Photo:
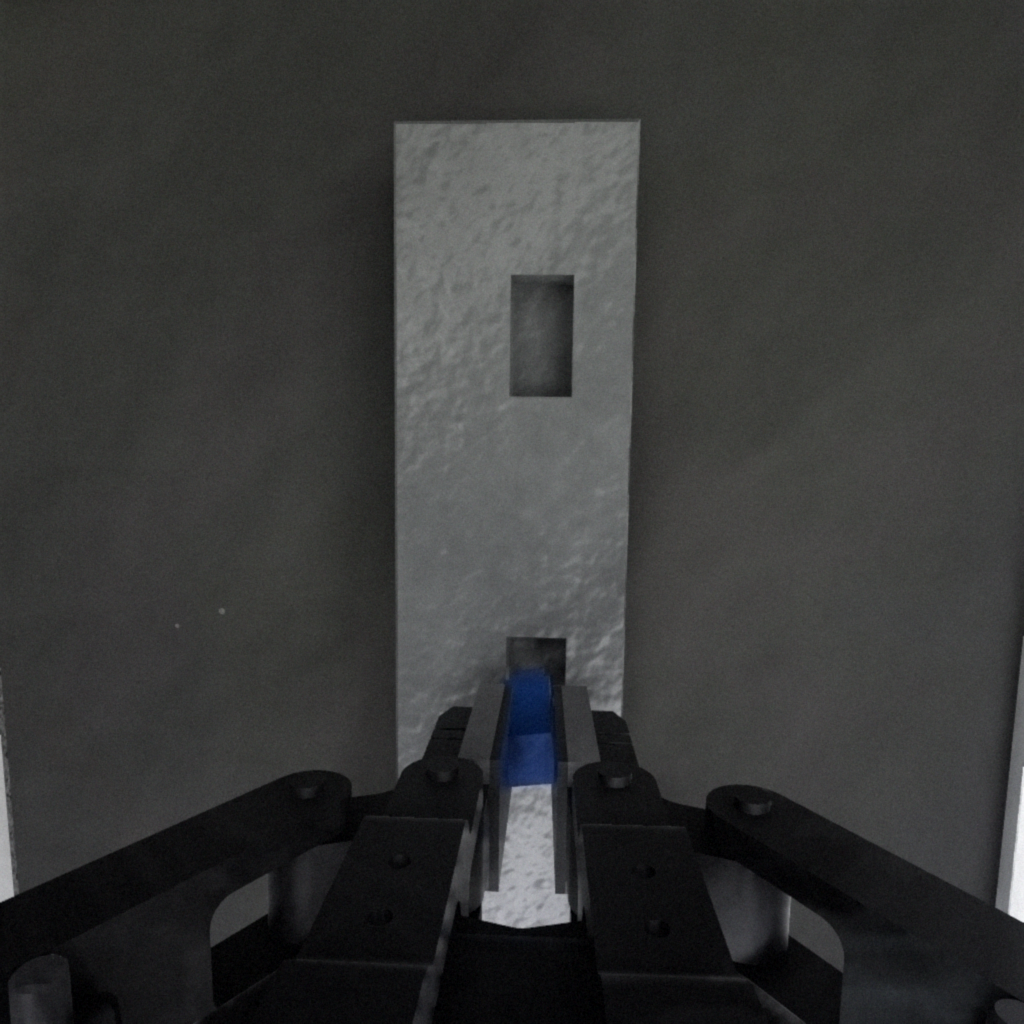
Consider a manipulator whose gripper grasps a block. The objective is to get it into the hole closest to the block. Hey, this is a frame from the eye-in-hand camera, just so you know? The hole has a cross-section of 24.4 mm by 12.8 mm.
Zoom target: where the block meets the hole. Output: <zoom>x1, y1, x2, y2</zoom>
<zoom>360, 540, 650, 830</zoom>
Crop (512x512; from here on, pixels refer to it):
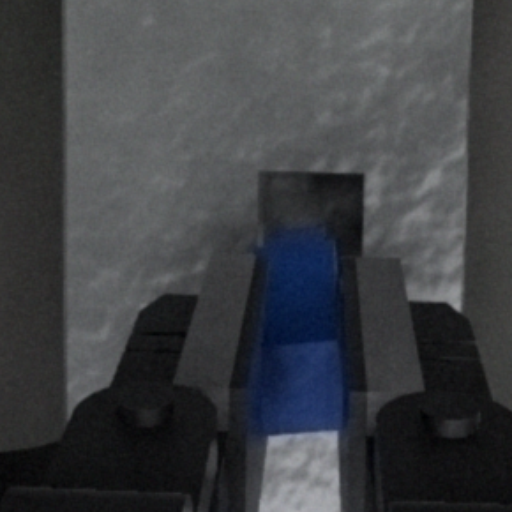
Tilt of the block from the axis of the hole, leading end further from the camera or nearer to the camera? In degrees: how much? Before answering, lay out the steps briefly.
If it were straight, the block would be seen about 21° from end-on
It's seen about 20° from end-on
Its rear end leans 21 - 20 = 1° nearer to the camera, so its leading end points further from the camera
Answer: 1 degree further
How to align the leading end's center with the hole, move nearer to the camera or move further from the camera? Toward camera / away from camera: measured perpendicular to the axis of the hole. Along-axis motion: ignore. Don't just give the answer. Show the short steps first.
Leading end at (305, 300), hole at (309, 269)
Gap along the axis ≈ 0.6 mm
Pushed straight in, it lands at (305, 298)
Its miss has a component of 28.9 px further from the camera
Scale that way ≈ 7.92 px/mm
Offset = 28.9 / 7.92 = 3.6 mm
Answer: Nearer
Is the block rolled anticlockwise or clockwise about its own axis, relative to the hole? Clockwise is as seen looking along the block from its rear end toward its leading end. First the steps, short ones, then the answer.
Across its leading end, its midline runs from (279, 302) to (332, 297)
Matched to the hole, that would run from (278, 299) to (332, 301)
So it's rolled about 7° anticlockwise
Answer: Anticlockwise
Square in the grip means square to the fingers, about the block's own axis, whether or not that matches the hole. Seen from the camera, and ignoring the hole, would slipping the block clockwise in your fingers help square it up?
Yes
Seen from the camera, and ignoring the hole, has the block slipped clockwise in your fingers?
No
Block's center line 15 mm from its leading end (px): (302, 348)
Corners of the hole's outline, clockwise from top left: (258, 170), (364, 173), (360, 368), (255, 364)
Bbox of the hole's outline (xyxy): [255, 170, 364, 368]
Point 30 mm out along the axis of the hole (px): (299, 373)
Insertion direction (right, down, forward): [0.06, -0.11, 0.99]
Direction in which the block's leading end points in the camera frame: [0.05, -0.10, 0.99]
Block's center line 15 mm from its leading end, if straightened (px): (300, 350)
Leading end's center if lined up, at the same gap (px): (309, 271)
